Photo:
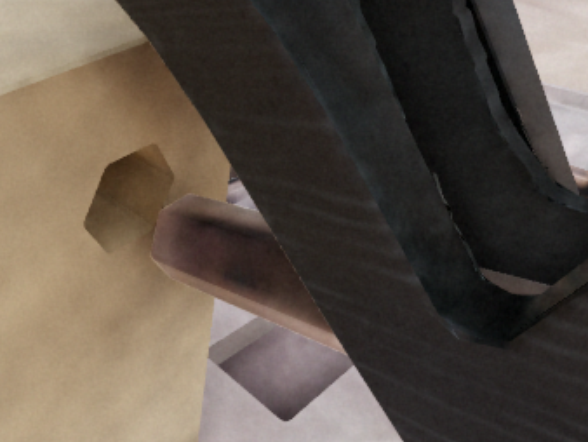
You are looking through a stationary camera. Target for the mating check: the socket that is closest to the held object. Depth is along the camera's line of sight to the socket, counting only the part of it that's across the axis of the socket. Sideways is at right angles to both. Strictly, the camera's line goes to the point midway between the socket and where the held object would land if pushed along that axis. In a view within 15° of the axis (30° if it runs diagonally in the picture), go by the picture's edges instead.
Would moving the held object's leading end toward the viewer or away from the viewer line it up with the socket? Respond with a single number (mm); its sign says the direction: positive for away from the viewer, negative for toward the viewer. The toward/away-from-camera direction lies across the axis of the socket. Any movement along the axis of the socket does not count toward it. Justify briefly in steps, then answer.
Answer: Leading end at (175, 234), socket at (131, 200)
Gap along the axis ≈ 3.5 mm
Pushed straight in, it lands at (156, 221)
Its miss has a component of 32.6 px away from the viewer
Scale that way ≈ 4.49 px/mm
Offset = 32.6 / 4.49 = 7.3 mm
=> -7.3
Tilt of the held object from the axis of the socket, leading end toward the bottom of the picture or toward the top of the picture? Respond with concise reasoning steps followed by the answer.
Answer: Leading end at (175, 234)
10 mm back along its center line: (242, 257)
If it were straight, that would be at (239, 277)
The difference has a component of 18.2 px toward the top of the picture
At about 8.69 px/mm, that's 18.2 / 8.69 = 2.1 mm
Its rear end leans asin(2.1 / 10) = 12° that way, so its leading end points toward the bottom of the picture
=> down
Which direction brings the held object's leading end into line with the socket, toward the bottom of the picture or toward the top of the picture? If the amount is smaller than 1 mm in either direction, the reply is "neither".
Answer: neither
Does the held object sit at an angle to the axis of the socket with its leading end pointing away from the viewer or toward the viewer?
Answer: away
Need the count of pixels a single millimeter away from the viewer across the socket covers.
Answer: 4.8
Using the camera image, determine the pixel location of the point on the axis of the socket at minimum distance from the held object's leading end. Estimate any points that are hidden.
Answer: (150, 213)
